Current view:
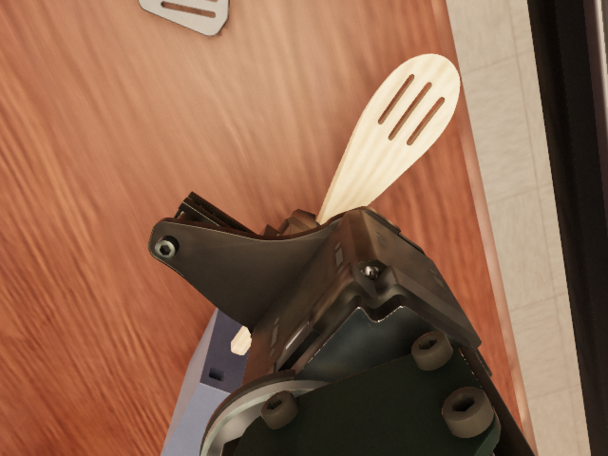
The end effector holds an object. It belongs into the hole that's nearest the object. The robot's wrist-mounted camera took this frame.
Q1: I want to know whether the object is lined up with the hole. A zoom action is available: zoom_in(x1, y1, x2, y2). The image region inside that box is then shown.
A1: zoom_in(190, 310, 290, 410)
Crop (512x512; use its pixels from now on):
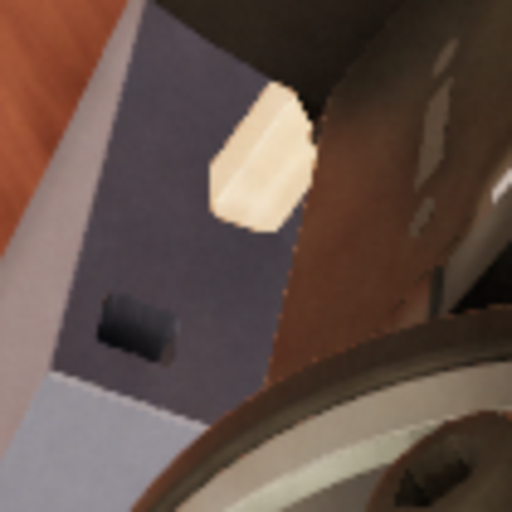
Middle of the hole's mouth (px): [139, 328]
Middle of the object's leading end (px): [239, 204]
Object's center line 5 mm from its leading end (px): [268, 163]
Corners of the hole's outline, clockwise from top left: [107, 288], [181, 315], [171, 368], [95, 340]
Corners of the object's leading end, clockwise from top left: [207, 168], [270, 194], [271, 240], [206, 214]
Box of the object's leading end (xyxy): [206, 168, 271, 240]
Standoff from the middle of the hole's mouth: 13.5 mm
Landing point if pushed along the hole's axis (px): [176, 322]
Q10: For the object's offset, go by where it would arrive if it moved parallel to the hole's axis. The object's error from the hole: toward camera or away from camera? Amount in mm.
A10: Away from camera, 3.0 mm.
